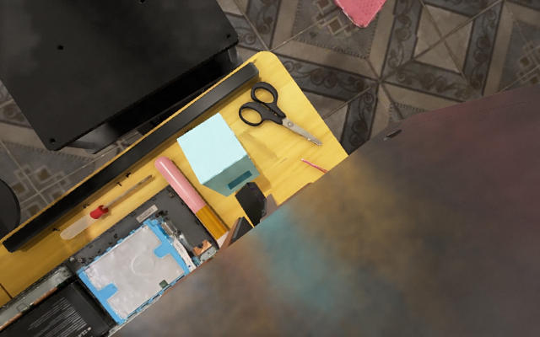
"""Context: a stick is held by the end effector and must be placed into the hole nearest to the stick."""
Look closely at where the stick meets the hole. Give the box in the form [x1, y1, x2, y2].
[190, 140, 290, 240]
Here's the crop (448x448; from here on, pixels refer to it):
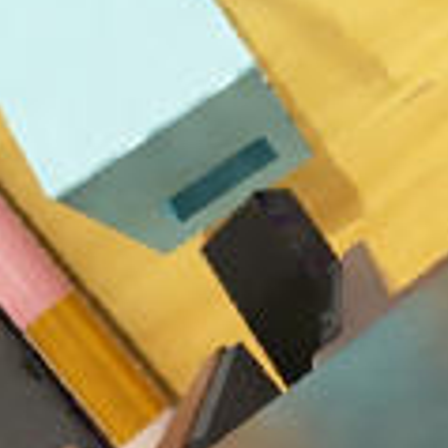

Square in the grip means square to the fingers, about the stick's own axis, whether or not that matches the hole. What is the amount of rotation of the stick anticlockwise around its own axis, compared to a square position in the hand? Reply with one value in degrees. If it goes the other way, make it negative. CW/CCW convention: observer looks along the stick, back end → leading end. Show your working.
Across its leading end, its midline runs from x=213, y=246 to x=271, y=185
Square in the fingers, that would run from x=202, y=246 to x=281, y=186
So it's rolled about 24° anticlockwise
Answer: 24

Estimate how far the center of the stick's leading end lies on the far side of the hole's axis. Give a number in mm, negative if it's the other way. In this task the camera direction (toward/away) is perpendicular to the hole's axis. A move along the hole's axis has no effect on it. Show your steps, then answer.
Leading end at x=241, y=216, hole at x=220, y=181
Gap along the axis ≈ 10.5 mm
Pushed straight in, it lands at x=213, y=171
Its miss has a component of 12.4 px nearer to the camera
Scale that way ≈ 2.03 px/mm
Offset = 12.4 / 2.03 = 6.1 mm
Answer: -6.1

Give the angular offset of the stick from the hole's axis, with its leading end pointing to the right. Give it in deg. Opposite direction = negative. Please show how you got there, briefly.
Leading end at x=241, y=216
20 mm back along its center line: x=301, y=308
If it were straight, that would be at x=299, y=309
The difference has a component of 1.8 px to the right
At about 5.87 px/mm, that's 1.8 / 5.87 = 0.3 mm
Its back end leans asin(0.3 / 20) = 1° that way, so its leading end points to the left
Answer: -1

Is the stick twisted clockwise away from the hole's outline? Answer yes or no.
No

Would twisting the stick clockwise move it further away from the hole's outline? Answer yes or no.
No

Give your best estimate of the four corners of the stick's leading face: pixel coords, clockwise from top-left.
x=254, y=187, x=286, y=183, x=230, y=242, x=196, y=249

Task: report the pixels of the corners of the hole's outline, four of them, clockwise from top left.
x=155, y=207, x=262, y=135, x=279, y=157, x=181, y=223

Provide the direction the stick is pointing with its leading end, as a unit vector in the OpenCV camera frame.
[-0.56, -0.76, 0.34]

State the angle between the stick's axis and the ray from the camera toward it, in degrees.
71°

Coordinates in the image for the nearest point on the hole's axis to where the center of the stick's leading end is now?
x=248, y=225
